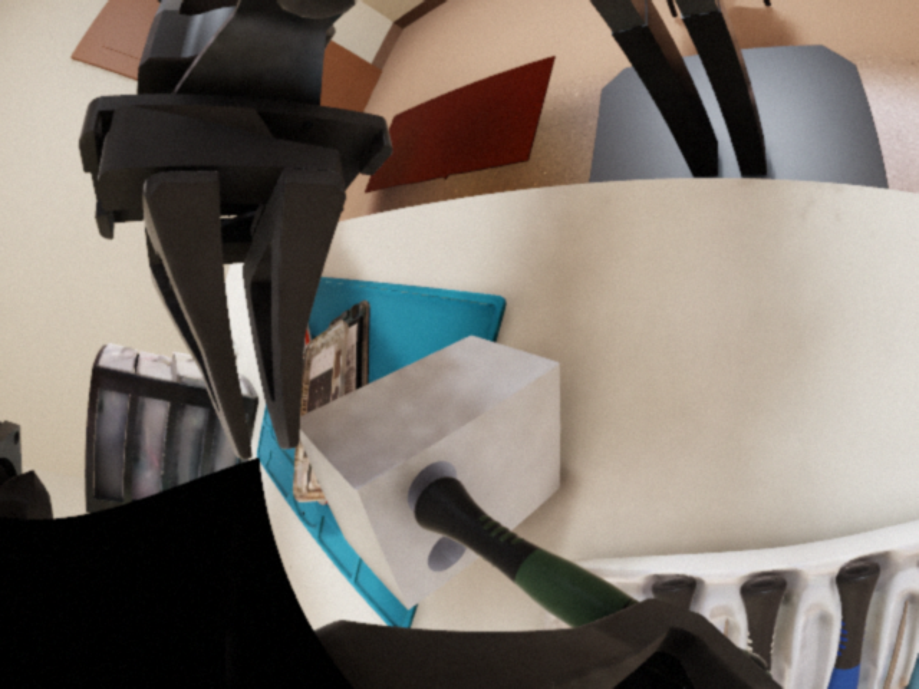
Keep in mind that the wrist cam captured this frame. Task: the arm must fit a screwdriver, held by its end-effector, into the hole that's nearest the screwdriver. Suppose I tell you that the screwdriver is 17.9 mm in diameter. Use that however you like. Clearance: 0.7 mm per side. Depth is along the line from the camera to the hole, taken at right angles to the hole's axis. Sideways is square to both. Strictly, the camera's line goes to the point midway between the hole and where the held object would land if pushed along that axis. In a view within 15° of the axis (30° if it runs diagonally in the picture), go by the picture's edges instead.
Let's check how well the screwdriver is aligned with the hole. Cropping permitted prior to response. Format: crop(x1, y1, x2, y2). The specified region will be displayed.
crop(340, 400, 620, 680)
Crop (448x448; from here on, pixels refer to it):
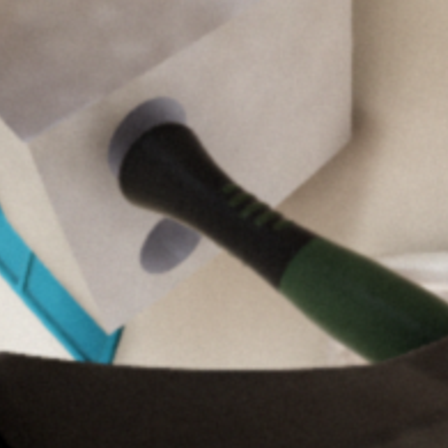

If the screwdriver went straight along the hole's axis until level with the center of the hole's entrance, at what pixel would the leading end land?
(136, 147)

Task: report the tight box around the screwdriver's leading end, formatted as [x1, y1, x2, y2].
[113, 118, 186, 198]

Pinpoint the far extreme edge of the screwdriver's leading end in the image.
(172, 175)

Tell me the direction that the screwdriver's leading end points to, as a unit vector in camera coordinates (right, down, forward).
[-0.66, -0.22, 0.72]

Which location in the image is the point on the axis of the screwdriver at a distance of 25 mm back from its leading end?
(247, 228)

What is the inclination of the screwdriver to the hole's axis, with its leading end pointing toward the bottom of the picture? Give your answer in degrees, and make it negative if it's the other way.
+0.6

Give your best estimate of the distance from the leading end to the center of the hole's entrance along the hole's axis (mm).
4.4

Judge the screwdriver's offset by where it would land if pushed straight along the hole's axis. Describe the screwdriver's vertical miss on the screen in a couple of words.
Too far down

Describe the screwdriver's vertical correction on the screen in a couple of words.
Move it up

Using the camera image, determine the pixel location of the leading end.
(150, 159)

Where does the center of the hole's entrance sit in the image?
(148, 141)

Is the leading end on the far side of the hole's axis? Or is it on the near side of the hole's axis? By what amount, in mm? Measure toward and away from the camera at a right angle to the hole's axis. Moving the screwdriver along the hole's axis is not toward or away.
1.6 mm to the near side

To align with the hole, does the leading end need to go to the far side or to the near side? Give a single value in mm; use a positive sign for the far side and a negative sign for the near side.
+1.6

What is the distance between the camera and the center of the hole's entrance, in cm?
12.7 cm
